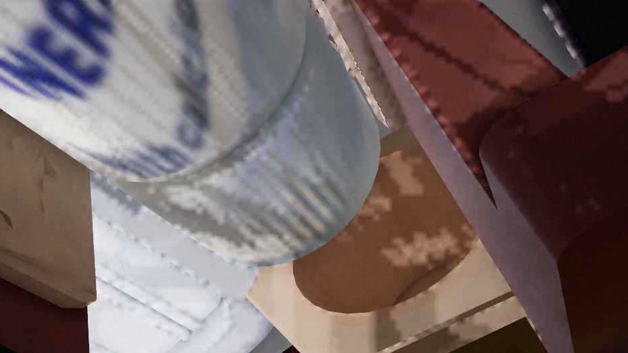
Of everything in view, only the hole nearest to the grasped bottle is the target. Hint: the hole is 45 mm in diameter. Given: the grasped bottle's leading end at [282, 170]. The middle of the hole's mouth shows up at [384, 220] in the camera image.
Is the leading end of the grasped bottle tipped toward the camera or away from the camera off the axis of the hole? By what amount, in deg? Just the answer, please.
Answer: Away, 23°

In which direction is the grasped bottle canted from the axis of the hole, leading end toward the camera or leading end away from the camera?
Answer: Away

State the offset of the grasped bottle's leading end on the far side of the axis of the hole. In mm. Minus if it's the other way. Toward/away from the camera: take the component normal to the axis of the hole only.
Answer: +8

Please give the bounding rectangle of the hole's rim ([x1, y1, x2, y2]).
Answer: [292, 144, 495, 312]

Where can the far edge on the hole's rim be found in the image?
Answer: [347, 177]

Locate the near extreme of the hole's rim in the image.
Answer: [437, 282]

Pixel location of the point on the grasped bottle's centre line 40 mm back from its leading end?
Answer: [159, 36]

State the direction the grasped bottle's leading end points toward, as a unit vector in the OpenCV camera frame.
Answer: [0.43, 0.45, 0.78]

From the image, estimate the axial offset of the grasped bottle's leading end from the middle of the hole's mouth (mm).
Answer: 19 mm

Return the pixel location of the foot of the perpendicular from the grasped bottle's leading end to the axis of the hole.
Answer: [336, 153]

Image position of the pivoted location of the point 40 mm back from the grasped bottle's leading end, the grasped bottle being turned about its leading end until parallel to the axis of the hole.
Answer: [148, 2]

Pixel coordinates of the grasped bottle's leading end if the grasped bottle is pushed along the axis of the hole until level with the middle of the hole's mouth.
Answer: [331, 232]
